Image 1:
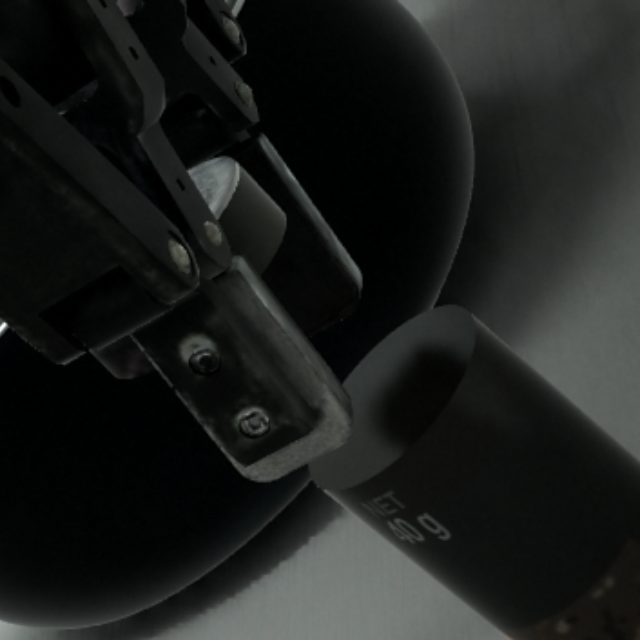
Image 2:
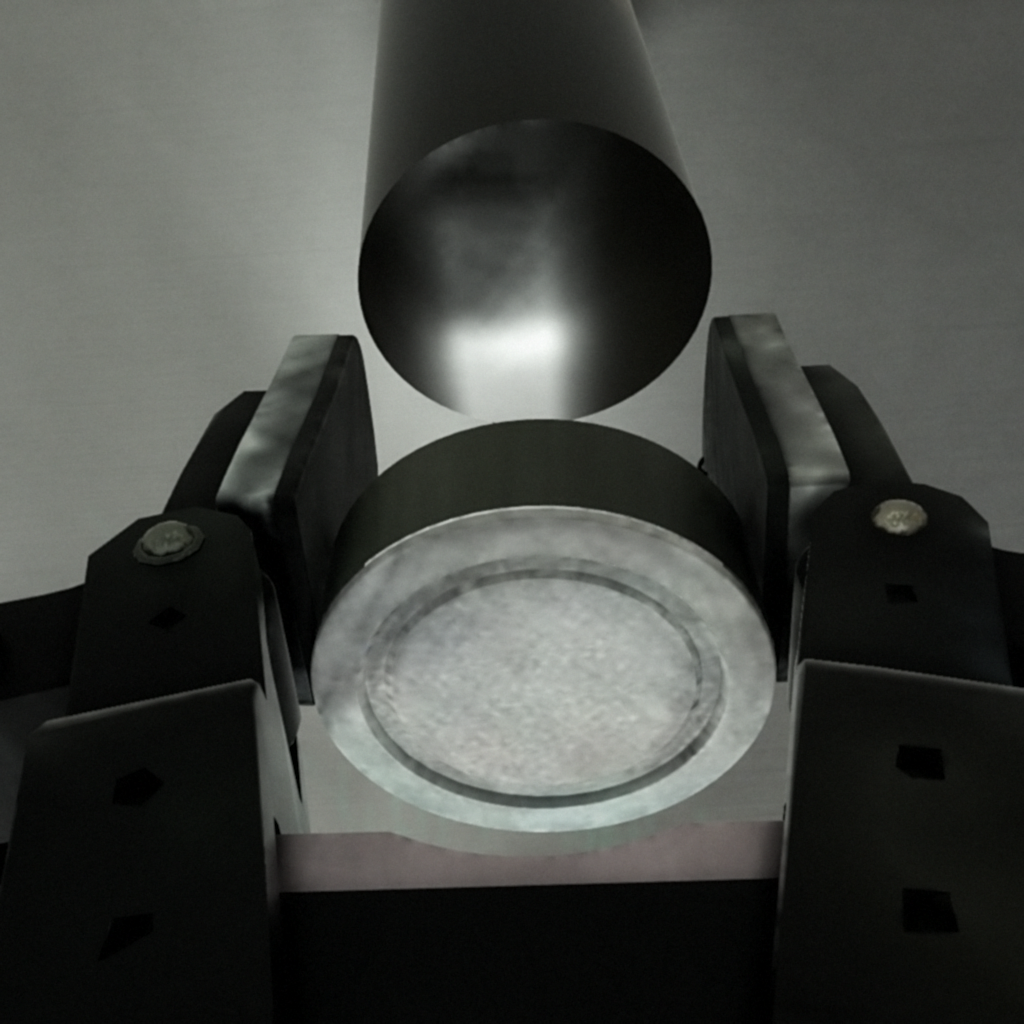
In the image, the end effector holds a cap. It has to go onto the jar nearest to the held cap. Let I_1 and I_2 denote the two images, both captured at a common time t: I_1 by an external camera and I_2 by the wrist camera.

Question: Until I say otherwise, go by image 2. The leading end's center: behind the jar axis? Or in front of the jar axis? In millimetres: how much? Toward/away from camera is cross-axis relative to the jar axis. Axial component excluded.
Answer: behind, 9 mm

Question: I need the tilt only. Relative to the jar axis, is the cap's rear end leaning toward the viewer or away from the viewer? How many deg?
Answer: toward, 6 degrees

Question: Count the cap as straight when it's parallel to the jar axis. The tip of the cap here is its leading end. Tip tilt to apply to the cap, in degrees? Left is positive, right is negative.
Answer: +3°

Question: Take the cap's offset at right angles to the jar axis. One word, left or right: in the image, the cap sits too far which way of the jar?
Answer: left
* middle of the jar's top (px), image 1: [389, 396]
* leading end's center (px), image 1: [196, 292]
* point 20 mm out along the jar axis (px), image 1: [307, 328]
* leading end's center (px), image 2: [541, 593]
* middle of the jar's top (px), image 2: [535, 289]
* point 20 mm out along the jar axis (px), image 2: [549, 399]
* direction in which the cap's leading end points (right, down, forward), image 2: [0.01, -0.63, 0.77]
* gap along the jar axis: 38 mm
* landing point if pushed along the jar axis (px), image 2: [519, 357]
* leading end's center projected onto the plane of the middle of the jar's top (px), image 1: [350, 419]

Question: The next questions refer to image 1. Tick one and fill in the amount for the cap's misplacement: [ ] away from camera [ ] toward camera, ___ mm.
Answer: Away from camera, 6 mm

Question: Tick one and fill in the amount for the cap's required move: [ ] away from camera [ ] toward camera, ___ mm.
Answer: Toward camera, 6 mm
